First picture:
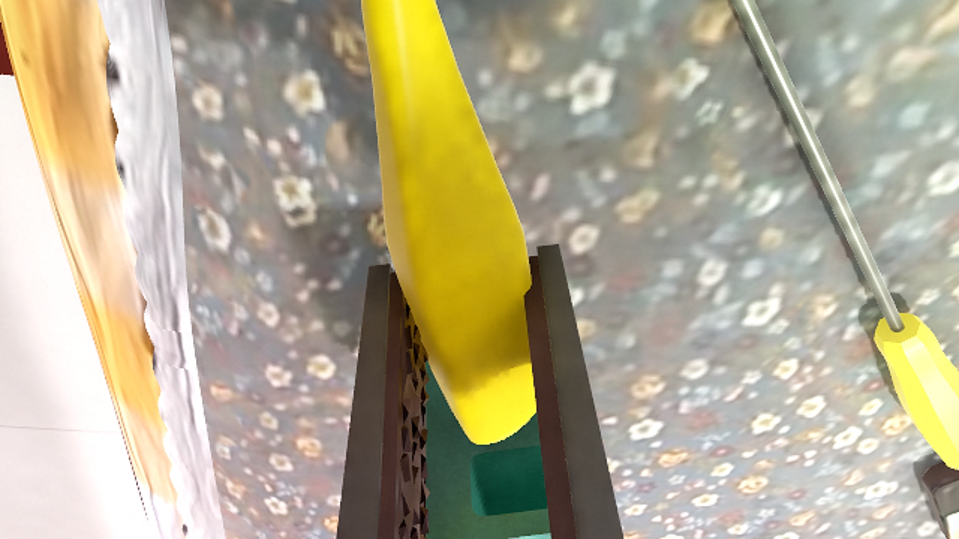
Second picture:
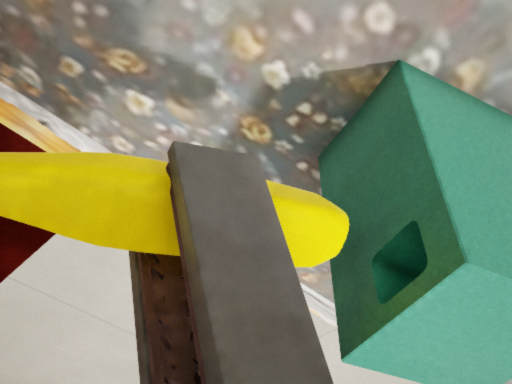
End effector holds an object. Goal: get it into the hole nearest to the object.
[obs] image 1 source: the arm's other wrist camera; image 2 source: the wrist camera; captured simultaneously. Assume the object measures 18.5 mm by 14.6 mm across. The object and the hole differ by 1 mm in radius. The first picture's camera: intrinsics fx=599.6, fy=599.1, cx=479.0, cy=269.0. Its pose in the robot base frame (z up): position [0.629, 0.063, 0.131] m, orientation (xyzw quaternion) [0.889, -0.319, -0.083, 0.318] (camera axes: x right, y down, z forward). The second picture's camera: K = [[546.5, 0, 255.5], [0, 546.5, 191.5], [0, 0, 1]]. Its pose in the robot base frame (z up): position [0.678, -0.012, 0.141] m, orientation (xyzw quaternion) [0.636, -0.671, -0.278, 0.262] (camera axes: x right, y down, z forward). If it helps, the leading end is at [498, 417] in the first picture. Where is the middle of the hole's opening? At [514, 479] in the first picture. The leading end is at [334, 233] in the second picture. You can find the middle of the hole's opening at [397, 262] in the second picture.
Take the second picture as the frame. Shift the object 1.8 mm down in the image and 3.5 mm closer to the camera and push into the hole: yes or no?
No. Swing the object's tail end 9° up in the image and 9° farther from the camera, pivoting on its leading end. Turn it 25° clockwise, as seen from its tail end. Then make that move, and slide it straight in.

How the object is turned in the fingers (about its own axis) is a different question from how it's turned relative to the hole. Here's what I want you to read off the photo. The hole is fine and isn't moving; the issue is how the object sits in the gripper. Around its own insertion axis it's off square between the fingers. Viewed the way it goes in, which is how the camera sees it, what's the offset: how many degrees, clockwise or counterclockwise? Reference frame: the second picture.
27 degrees counterclockwise

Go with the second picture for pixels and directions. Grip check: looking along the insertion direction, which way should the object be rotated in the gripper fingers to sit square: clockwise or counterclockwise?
Clockwise
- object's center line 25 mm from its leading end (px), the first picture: [484, 360]
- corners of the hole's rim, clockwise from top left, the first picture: [469, 454], [552, 443], [563, 506], [472, 518]
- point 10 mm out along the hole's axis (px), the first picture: [509, 454]
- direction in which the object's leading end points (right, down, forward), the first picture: [0.13, 0.62, 0.78]
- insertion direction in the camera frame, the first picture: [0.14, 0.77, 0.62]
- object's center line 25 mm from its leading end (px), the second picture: [250, 220]
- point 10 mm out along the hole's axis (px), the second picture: [366, 251]
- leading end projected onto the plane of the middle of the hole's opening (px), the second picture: [392, 253]
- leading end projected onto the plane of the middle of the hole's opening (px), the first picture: [507, 465]
